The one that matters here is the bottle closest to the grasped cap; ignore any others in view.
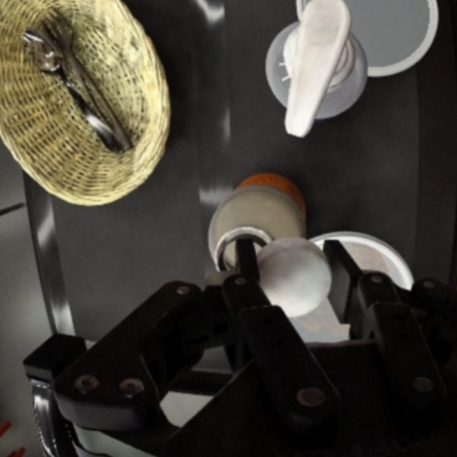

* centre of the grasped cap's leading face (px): [289, 273]
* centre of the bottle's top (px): [247, 260]
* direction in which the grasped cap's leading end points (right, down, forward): [0.02, -0.40, 0.92]
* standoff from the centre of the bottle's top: 31 mm
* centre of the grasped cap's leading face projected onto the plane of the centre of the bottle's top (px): [291, 251]
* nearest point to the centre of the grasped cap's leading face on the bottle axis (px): [237, 283]
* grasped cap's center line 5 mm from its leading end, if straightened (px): [289, 277]
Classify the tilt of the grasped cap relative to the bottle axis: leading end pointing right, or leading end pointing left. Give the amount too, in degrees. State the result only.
left, 12°
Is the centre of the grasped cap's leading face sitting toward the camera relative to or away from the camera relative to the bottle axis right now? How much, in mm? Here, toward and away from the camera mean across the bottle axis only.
toward, 11 mm
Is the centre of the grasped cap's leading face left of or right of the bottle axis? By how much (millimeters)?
right, 21 mm
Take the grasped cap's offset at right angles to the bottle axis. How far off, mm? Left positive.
-21 mm
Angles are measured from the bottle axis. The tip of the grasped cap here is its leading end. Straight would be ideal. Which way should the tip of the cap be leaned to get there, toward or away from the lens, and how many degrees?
Away from the lens, 8°
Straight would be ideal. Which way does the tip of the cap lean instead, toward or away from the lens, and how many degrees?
Toward the lens, 8°
